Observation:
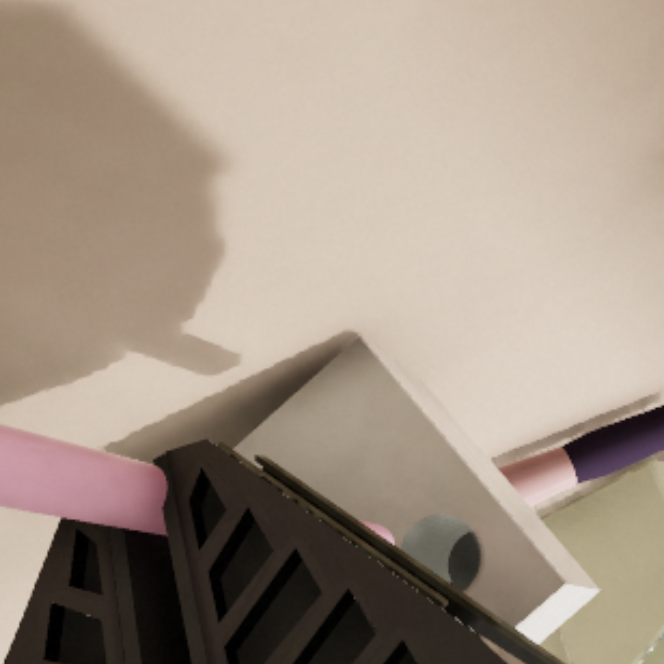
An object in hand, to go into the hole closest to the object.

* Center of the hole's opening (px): (439, 556)
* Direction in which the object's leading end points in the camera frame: [0.34, 0.24, 0.91]
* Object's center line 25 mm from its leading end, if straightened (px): (280, 530)
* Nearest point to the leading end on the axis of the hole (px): (424, 553)
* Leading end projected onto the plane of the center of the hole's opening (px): (393, 551)
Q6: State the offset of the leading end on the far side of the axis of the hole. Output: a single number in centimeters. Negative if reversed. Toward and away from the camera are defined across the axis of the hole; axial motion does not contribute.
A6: 0.5
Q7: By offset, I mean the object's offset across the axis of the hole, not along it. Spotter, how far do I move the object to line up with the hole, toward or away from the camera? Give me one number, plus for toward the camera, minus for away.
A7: +5 mm
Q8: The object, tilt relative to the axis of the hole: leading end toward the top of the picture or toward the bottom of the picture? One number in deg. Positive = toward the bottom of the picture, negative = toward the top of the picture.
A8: 0.6
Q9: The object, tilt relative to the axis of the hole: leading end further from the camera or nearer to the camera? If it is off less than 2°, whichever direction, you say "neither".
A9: Nearer
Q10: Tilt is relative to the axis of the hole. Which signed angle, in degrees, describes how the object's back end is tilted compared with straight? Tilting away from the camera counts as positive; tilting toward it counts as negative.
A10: +5.9°
